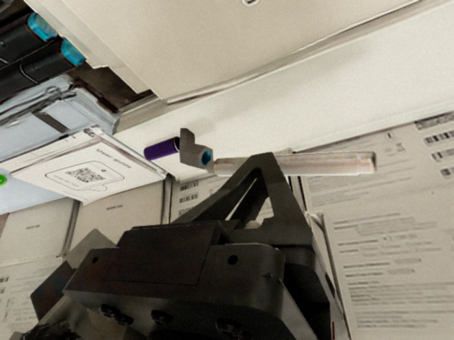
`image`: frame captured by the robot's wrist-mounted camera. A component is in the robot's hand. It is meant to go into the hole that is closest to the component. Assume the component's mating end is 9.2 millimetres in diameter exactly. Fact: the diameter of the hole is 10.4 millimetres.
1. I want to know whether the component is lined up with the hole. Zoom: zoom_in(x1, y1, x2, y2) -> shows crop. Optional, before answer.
zoom_in(170, 120, 270, 220)
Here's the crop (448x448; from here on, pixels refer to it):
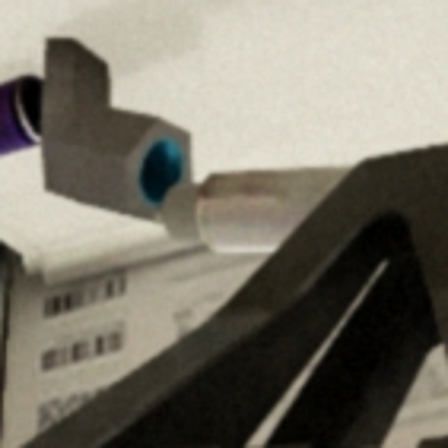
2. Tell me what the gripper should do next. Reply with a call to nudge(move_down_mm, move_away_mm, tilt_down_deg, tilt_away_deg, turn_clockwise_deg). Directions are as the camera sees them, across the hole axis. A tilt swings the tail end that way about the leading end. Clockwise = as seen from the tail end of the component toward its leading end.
nudge(-6.9, 2.3, 12, 3, 0)
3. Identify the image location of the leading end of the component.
[154, 213]
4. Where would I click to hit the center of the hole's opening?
[161, 171]
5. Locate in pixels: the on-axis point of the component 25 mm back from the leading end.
[285, 209]
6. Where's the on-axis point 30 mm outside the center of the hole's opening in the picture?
[316, 207]
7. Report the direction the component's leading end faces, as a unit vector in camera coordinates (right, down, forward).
[-0.82, 0.02, 0.57]
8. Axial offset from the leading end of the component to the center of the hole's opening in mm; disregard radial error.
2.5 mm
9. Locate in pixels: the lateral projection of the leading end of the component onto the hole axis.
[173, 174]
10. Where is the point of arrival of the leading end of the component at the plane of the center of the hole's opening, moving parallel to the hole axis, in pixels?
[143, 210]
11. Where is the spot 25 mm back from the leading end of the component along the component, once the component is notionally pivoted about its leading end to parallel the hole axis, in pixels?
[283, 246]
